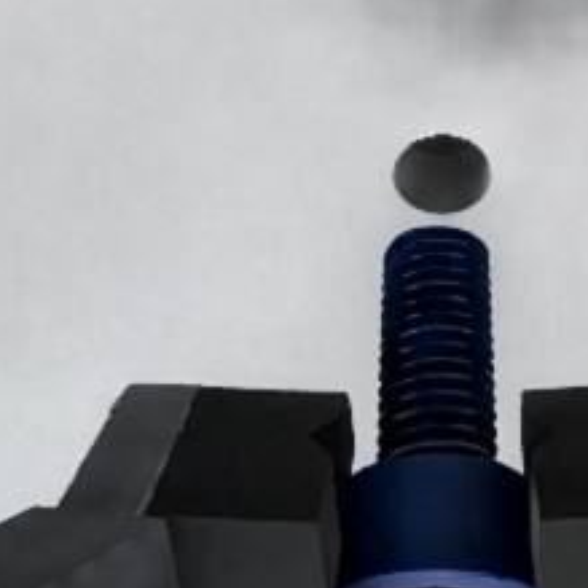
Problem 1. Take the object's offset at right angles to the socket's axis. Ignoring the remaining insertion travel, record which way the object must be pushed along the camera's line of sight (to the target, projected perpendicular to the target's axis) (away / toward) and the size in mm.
Away, 5 mm
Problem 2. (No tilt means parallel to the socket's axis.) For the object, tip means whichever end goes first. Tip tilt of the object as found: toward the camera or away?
As found, the tip is tilted 11° toward the camera.
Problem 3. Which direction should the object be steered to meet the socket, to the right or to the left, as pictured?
It should be steered to the right.
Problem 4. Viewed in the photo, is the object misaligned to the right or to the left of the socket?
Left
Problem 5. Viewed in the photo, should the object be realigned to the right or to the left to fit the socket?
Right
